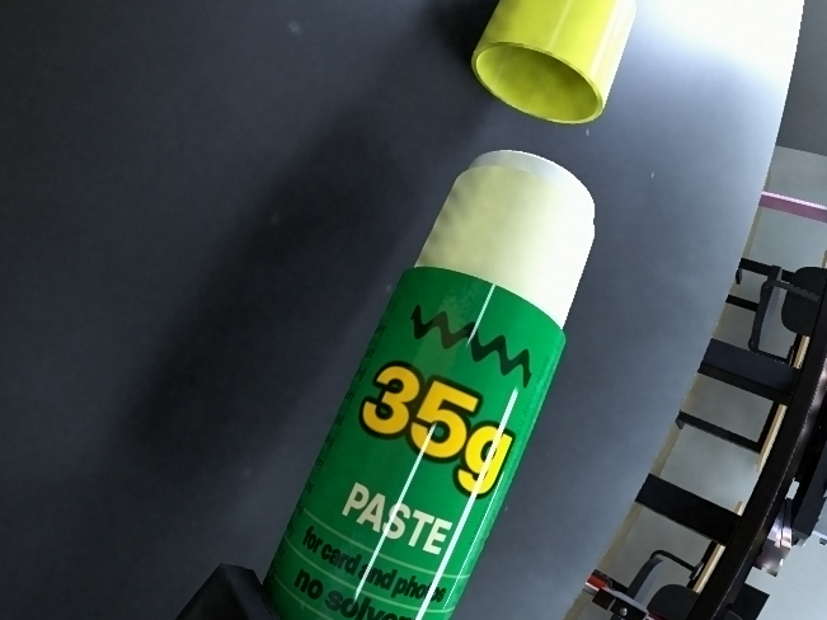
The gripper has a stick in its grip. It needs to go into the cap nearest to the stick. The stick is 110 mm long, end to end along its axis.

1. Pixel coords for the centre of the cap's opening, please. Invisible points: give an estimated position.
(536, 85)
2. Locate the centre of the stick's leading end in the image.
(531, 192)
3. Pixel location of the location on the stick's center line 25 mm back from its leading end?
(482, 311)
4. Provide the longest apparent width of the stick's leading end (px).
134 px
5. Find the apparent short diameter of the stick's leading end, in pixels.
69 px
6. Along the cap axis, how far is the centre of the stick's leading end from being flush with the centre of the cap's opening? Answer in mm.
26.1 mm
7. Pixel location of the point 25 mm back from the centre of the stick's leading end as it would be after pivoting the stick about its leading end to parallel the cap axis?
(480, 316)
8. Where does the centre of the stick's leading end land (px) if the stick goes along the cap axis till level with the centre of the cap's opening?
(575, 80)
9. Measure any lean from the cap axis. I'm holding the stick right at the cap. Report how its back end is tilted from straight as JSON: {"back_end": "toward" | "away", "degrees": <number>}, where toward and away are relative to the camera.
{"back_end": "toward", "degrees": 13.9}
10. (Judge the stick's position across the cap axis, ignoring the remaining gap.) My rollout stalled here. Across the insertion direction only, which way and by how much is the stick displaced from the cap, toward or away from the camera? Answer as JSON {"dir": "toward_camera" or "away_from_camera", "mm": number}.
{"dir": "toward_camera", "mm": 8.6}
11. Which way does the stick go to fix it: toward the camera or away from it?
Away from the camera, 8.6 mm.
